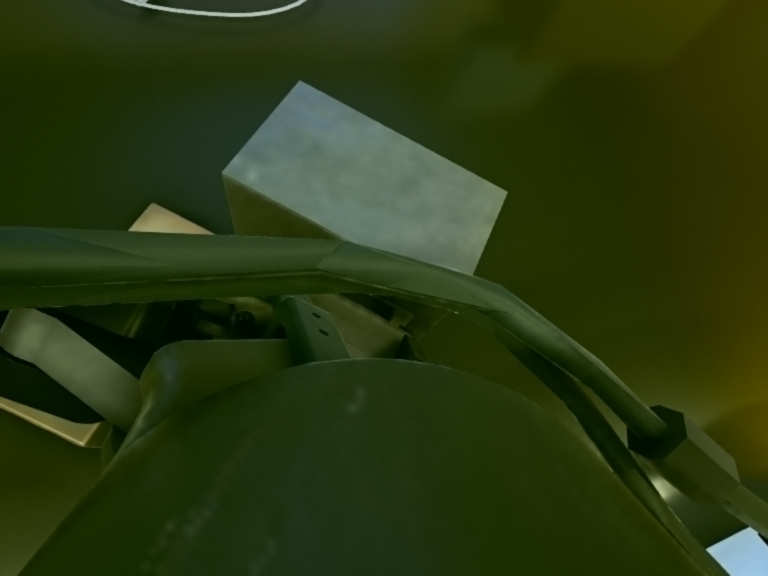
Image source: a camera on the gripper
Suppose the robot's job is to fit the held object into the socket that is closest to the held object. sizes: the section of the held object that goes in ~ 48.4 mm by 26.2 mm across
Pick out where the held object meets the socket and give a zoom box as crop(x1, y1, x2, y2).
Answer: crop(140, 130, 460, 450)
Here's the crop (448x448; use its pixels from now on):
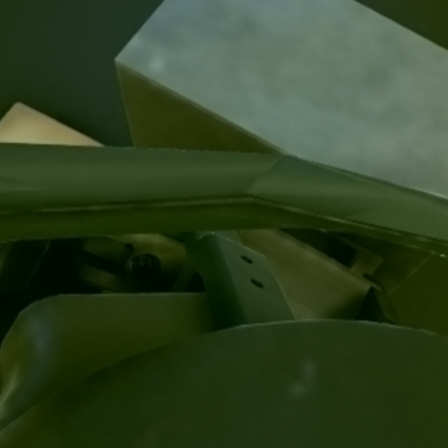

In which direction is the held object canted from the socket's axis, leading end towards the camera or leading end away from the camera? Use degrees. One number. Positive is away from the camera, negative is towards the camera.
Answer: -3

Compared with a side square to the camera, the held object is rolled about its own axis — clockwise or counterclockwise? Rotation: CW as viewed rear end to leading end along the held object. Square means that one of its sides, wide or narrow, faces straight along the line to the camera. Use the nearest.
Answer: clockwise

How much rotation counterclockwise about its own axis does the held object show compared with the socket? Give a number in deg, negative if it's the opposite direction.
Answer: -11

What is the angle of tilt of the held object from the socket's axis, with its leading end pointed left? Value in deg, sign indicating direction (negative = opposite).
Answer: +1

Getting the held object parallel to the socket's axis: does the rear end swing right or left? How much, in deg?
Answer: left, 1 degree

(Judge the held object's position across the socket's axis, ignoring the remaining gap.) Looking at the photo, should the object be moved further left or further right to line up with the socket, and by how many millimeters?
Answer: Further left, 9.7 mm

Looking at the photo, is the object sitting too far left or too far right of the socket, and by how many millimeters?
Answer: Too far right, 9.7 mm

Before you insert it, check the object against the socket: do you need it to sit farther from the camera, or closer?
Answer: Farther

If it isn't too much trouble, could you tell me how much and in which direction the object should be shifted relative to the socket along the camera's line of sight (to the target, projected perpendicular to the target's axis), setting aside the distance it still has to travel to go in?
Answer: 17.8 mm away from the camera
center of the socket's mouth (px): (279, 229)
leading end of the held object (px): (301, 254)
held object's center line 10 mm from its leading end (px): (285, 283)
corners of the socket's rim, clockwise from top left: (206, 169), (362, 252), (341, 281), (206, 209)
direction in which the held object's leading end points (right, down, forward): [0.42, -0.83, 0.38]
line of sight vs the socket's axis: 69 degrees
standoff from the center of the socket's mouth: 10.3 mm
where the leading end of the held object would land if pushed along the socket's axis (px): (316, 226)
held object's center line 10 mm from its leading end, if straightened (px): (285, 282)
